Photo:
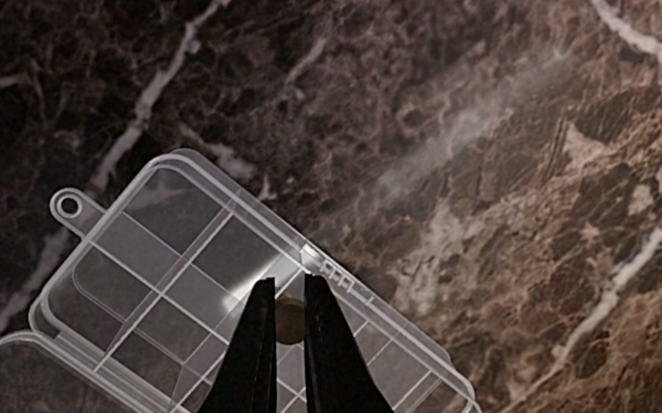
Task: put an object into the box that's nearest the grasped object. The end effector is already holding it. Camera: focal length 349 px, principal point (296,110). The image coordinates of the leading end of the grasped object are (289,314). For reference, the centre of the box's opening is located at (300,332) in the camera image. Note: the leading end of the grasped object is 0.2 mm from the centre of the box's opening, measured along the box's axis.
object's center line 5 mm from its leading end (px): (289,326)
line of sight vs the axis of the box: 40°
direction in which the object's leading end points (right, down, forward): [-0.03, -0.11, 0.99]
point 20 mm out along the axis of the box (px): (304,398)
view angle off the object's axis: 37°
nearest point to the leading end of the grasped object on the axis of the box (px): (300,333)
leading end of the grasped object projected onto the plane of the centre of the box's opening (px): (289,313)

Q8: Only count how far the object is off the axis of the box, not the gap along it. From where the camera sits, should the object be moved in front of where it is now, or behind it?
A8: behind

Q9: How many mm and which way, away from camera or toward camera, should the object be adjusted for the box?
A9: 6.2 mm away from the camera.

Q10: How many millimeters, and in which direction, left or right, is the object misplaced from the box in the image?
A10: 2.9 mm, left

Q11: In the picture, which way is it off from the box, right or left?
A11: left

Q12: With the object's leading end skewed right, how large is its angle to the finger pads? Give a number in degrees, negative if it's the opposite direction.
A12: 0
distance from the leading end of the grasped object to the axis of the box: 6.8 mm
